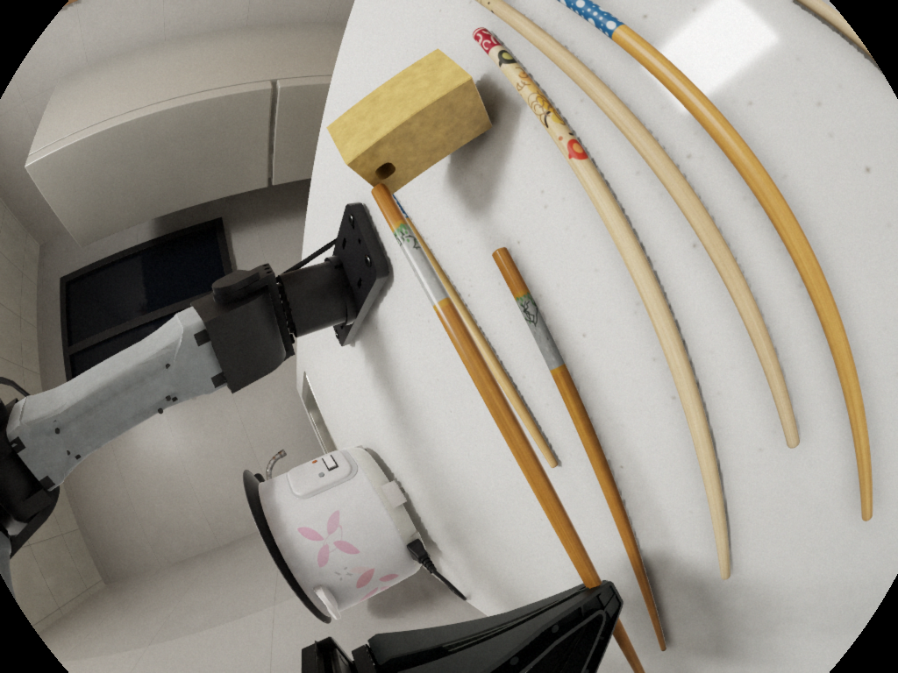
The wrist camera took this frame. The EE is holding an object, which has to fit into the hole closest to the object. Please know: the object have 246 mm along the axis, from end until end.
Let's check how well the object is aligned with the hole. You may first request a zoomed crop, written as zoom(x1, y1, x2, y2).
zoom(320, 140, 420, 240)
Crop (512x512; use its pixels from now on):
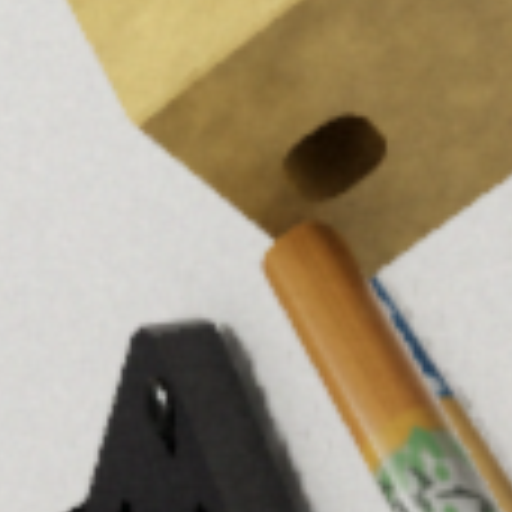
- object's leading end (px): (300, 249)
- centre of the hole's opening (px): (334, 158)
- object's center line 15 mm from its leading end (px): (374, 382)
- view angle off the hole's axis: 48°
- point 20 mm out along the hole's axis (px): (440, 332)
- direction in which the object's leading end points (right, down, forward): [-0.46, -0.86, 0.22]
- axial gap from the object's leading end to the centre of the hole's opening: 2 mm
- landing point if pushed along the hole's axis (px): (290, 231)

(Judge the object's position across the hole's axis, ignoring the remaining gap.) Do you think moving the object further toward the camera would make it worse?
No
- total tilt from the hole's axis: 1°
